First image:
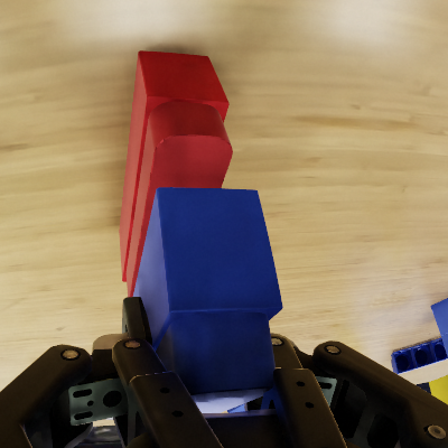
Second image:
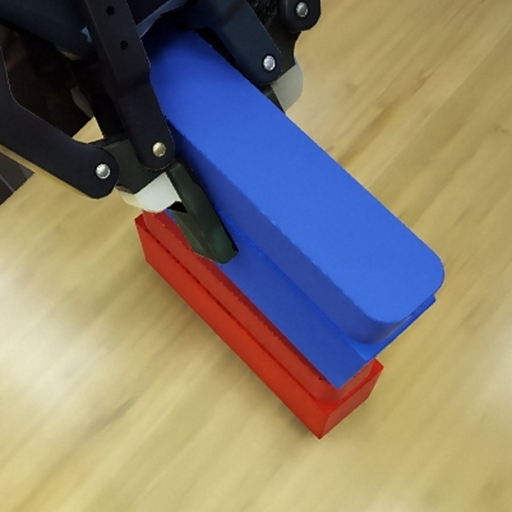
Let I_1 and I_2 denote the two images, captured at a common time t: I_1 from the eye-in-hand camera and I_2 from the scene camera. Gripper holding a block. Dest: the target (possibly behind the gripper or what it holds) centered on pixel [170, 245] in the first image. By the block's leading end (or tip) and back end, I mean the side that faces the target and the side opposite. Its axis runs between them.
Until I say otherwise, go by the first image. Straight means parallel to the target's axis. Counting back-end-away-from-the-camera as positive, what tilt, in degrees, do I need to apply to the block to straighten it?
-9 degrees
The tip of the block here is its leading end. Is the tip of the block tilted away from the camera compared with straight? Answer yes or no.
no
